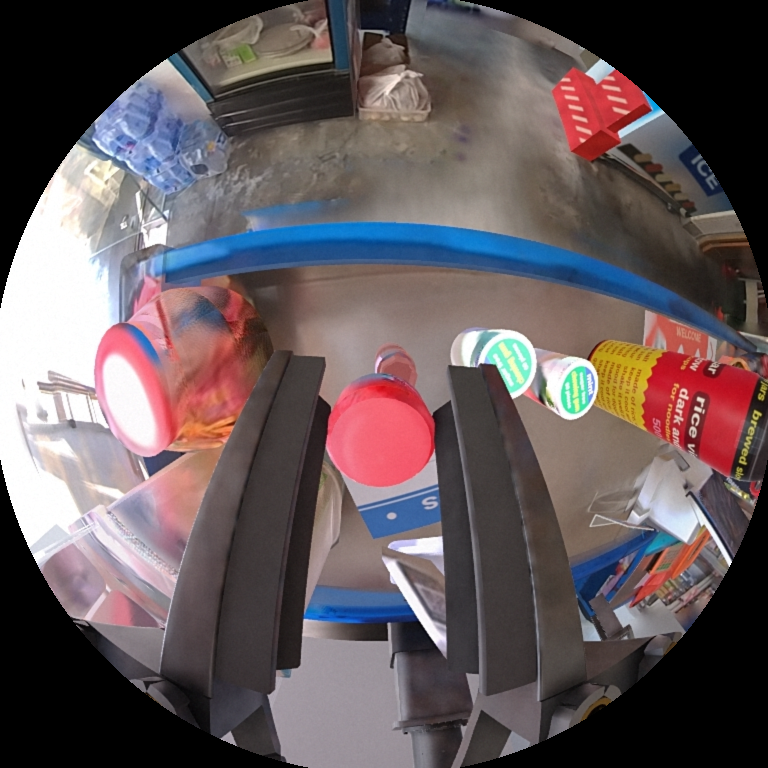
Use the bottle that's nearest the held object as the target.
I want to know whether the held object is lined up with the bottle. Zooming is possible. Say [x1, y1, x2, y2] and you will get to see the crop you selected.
[290, 320, 470, 500]
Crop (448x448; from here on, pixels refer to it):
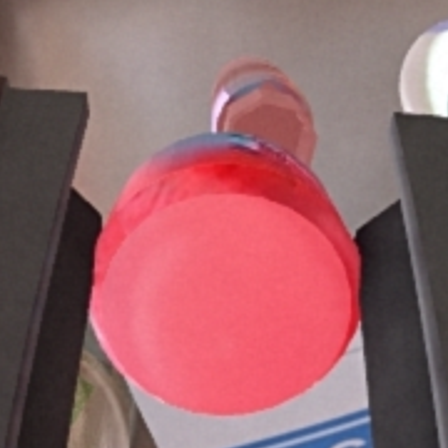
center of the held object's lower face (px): [224, 243]
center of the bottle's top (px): [270, 144]
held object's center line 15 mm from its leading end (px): [225, 294]
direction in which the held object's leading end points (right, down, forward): [-0.02, -0.24, 0.97]
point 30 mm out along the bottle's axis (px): [282, 176]

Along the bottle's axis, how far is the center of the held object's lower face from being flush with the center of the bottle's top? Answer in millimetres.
Hard to tell when looking along the axis: roughly 68 to 85 mm. A side view would help.
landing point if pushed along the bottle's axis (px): [218, 125]
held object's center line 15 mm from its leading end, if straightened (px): [226, 294]

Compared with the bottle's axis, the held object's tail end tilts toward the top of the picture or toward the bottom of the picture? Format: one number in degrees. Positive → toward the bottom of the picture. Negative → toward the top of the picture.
0

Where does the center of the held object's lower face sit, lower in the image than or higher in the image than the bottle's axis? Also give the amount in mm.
higher, 4.9 mm

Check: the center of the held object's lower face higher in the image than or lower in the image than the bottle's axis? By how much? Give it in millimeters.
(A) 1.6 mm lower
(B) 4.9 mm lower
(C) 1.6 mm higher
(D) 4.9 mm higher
D

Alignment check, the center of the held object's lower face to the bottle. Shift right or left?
right

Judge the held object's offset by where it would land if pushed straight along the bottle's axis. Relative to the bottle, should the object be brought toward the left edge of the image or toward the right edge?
It should be brought toward the right edge.
